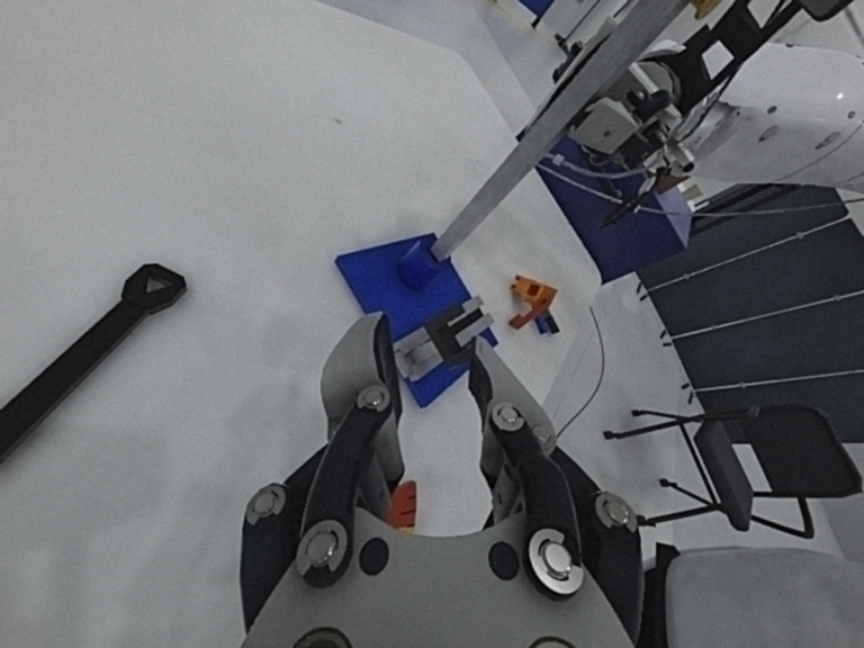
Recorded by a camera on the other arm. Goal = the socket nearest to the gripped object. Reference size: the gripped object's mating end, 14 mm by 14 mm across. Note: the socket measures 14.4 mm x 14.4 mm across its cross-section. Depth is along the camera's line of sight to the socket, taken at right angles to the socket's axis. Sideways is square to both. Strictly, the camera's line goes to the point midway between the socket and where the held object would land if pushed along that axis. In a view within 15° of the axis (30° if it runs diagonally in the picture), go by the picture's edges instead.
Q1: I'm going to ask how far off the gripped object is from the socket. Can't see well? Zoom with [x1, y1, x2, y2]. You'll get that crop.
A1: [400, 190, 520, 310]
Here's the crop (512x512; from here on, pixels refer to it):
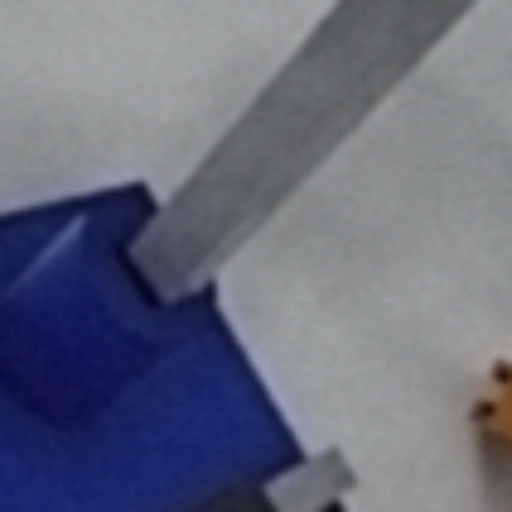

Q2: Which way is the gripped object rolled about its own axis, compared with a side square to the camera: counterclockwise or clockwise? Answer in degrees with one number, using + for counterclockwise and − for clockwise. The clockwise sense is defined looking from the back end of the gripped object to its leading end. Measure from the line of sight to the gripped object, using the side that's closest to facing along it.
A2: -17
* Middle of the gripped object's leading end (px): (164, 270)
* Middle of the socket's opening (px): (152, 268)
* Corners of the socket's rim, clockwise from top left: (111, 244), (157, 231), (193, 292), (148, 307)
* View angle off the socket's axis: 51 deg
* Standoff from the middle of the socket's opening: 2.3 mm
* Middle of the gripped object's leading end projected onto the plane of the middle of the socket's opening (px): (157, 275)
